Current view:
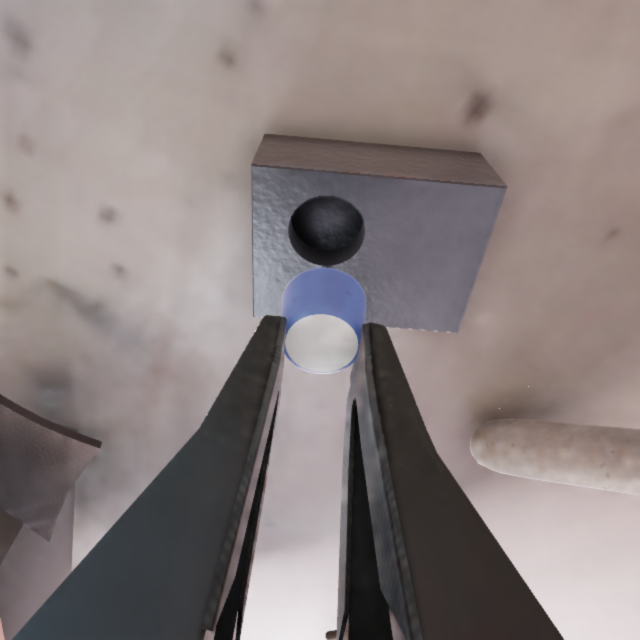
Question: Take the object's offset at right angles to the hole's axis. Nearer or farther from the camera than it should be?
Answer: farther
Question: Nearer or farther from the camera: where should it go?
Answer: nearer
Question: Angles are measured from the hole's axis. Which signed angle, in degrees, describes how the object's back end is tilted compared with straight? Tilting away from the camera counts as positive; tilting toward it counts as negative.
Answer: -3°
